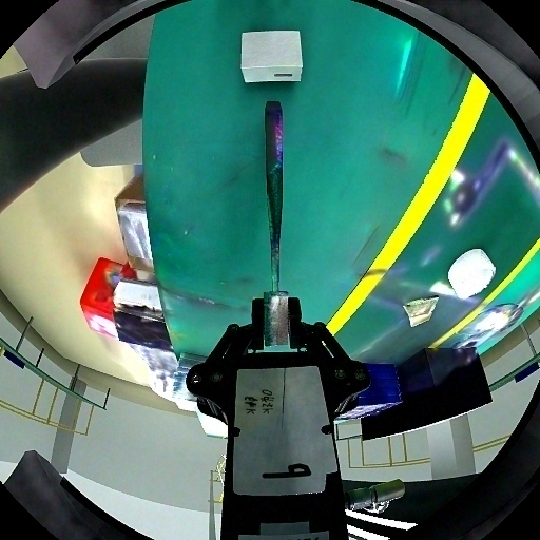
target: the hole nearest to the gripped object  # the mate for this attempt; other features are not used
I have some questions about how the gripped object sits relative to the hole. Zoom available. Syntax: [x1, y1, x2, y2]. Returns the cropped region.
[200, 30, 340, 170]
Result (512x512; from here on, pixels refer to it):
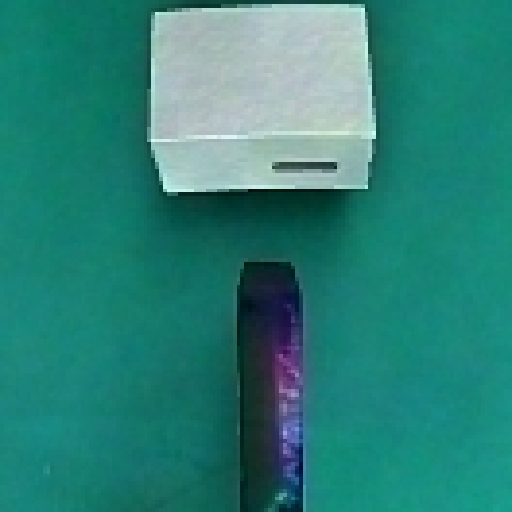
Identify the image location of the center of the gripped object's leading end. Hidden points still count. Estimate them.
(268, 263)
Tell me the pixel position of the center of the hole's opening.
(305, 166)
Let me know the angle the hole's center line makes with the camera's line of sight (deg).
57°
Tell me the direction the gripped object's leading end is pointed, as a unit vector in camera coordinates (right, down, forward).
[-0.01, -0.99, -0.12]
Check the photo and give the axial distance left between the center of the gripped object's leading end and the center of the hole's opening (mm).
35.2 mm
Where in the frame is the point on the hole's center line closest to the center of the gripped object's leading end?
(310, 290)
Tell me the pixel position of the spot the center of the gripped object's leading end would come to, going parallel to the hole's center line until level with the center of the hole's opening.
(264, 134)
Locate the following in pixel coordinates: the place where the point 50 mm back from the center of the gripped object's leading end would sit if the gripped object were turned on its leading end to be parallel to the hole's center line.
(273, 483)
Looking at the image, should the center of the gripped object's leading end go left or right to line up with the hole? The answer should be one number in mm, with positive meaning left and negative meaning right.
-8.8
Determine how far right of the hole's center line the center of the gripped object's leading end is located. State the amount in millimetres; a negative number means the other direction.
-8.8
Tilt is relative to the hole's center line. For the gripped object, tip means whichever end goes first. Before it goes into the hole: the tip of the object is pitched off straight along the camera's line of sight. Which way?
Away from the lens
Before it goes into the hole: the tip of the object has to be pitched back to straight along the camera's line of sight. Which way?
Toward the lens
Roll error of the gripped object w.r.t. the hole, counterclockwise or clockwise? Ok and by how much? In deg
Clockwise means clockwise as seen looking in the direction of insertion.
Unclear from this view: somewhere between 19° clockwise and 10° counterclockwise. I'd look again from closer, or from another side.
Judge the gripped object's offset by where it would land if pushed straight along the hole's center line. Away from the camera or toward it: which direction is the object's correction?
Away from the camera.
